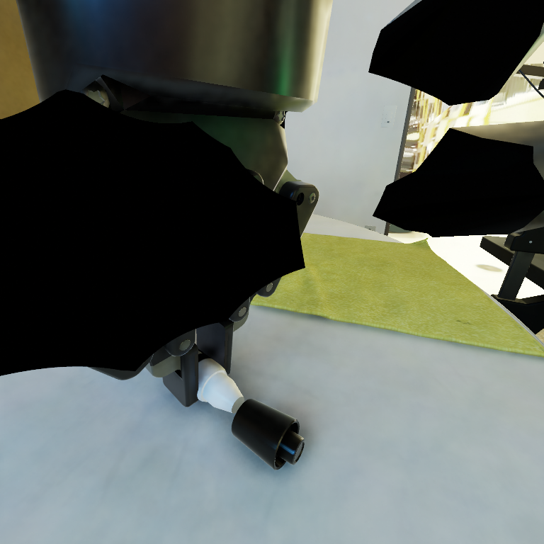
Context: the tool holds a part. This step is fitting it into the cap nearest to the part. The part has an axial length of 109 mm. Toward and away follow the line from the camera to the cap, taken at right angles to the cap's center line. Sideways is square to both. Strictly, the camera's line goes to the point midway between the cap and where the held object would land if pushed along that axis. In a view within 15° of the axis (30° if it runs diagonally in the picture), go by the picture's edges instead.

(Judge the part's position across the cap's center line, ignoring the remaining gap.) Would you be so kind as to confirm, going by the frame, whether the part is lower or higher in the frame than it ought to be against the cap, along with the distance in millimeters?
Higher, 2.8 mm
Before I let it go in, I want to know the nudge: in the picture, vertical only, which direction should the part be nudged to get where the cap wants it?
Down
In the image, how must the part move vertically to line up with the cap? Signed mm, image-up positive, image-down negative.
-2.8 mm
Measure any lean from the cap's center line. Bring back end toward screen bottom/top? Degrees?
Toward screen bottom, 5.9°
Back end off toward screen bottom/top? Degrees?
Toward screen top, 5.9°
